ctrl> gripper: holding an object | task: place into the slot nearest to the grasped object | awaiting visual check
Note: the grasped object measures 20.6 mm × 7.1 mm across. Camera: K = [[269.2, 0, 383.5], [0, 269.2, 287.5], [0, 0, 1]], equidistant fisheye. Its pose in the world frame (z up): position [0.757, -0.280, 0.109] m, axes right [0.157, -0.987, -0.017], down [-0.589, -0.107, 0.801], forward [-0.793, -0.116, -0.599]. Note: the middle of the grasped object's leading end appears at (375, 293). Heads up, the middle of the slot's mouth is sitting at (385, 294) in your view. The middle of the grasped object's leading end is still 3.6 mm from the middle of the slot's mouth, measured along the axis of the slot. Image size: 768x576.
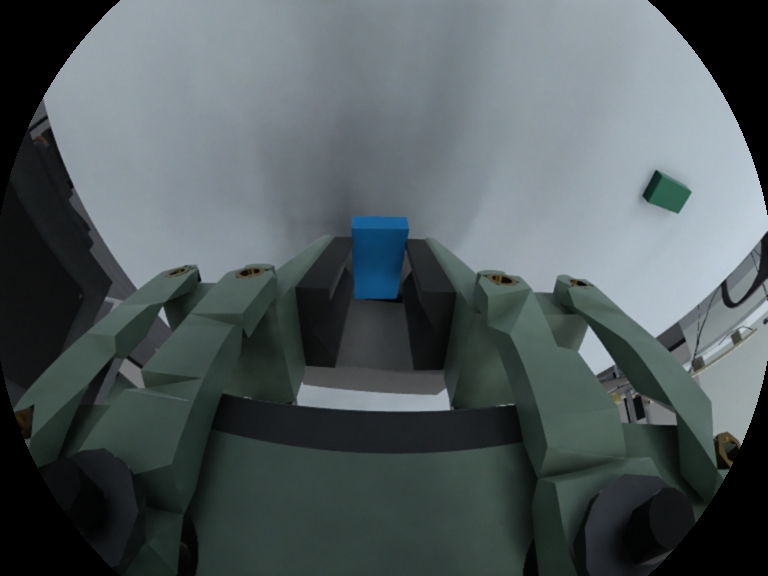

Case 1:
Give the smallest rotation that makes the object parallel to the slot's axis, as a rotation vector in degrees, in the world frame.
[0, 0, -5]
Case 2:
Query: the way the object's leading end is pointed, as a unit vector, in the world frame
[-1.00, -0.09, 0.00]
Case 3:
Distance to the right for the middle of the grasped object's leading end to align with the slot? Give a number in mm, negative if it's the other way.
5.0
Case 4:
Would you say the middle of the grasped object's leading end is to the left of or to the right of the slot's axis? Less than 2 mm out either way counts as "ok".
left
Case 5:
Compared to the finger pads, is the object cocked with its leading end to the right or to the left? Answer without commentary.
left
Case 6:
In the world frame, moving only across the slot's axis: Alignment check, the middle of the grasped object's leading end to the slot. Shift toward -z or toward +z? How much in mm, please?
-z, 2.4 mm
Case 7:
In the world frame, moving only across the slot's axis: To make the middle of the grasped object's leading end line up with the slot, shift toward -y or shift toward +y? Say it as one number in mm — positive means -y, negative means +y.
5.5
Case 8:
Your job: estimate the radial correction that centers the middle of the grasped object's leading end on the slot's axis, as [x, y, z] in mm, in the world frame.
[0.0, -5.5, -2.4]
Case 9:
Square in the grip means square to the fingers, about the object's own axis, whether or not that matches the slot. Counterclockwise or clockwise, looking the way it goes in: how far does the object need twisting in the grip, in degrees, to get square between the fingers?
clockwise, 3.8 degrees
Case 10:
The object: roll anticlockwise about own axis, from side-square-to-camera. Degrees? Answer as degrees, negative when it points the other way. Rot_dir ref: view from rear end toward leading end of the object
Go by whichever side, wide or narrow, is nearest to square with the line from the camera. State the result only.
5.0
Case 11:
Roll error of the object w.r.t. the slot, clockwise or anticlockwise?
anticlockwise
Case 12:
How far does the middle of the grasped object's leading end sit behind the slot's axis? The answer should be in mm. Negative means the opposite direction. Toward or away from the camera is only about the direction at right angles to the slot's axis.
-3.4
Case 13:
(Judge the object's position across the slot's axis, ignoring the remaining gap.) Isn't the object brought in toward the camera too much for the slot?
Yes
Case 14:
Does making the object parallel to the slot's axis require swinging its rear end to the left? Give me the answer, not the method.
no
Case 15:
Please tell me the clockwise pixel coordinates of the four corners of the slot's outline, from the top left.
(364, 285), (406, 290), (407, 304), (362, 299)
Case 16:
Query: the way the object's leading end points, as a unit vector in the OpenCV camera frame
[-0.07, 0.60, 0.80]
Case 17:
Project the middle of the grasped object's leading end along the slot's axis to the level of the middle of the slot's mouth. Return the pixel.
(374, 297)
